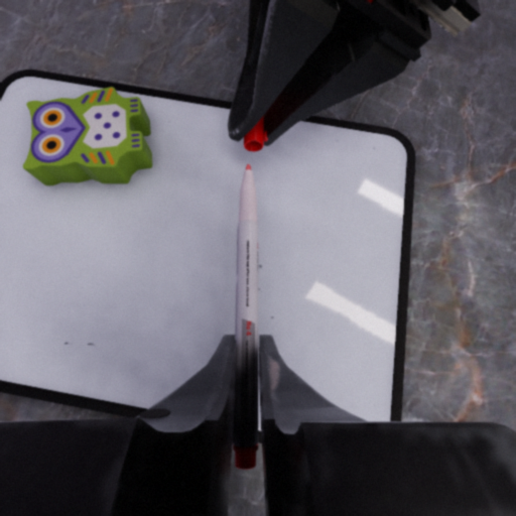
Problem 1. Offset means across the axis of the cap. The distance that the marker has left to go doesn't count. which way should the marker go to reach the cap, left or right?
right

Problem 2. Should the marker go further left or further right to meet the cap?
right

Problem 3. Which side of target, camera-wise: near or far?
Near.

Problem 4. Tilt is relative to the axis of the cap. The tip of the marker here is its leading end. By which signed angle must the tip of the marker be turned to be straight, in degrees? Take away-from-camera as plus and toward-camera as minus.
-2°
